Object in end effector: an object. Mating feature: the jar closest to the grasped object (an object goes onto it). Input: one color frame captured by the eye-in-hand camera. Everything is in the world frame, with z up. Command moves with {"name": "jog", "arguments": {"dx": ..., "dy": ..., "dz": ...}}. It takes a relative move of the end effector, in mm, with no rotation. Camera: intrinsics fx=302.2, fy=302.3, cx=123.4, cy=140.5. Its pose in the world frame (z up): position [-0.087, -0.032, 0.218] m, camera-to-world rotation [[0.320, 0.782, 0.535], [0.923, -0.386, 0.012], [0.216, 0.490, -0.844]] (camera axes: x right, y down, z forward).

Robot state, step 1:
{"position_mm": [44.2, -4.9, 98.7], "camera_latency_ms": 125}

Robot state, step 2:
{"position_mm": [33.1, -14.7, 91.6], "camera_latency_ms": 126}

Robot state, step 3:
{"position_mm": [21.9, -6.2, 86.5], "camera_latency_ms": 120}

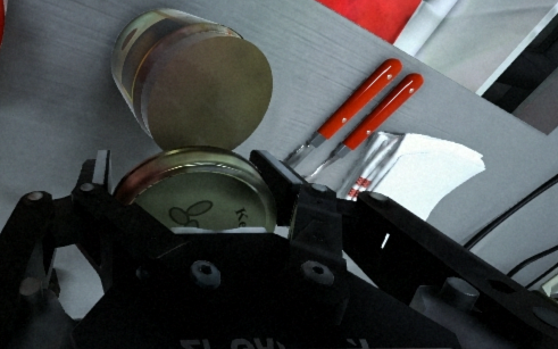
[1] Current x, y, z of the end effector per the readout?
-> [21.9, -6.2, 86.5]
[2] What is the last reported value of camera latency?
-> 120 ms
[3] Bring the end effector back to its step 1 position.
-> {"name": "jog", "arguments": {"dx": 22.3, "dy": 1.3, "dz": 12.2}}
